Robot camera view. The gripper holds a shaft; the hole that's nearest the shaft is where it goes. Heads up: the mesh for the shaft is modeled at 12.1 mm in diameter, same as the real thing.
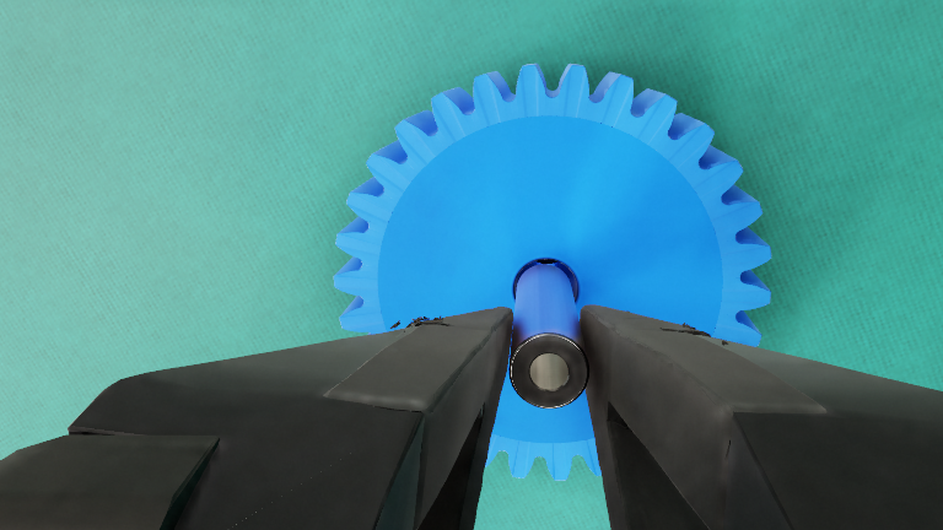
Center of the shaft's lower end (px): (543, 290)
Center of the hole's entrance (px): (545, 289)
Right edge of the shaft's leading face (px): (571, 291)
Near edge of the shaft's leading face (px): (544, 263)
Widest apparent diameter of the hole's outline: 63 px
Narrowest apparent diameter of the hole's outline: 59 px
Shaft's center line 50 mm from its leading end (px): (548, 364)
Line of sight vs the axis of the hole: 18°
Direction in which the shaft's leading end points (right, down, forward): [0.08, -0.19, 0.98]
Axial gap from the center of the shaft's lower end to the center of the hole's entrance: 1.8 mm
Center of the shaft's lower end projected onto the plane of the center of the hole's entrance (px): (544, 288)
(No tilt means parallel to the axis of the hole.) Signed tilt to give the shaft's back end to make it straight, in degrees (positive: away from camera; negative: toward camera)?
+5°
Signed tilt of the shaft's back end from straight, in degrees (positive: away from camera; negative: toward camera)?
-5°
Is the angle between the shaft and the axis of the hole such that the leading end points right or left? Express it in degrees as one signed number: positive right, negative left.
-1
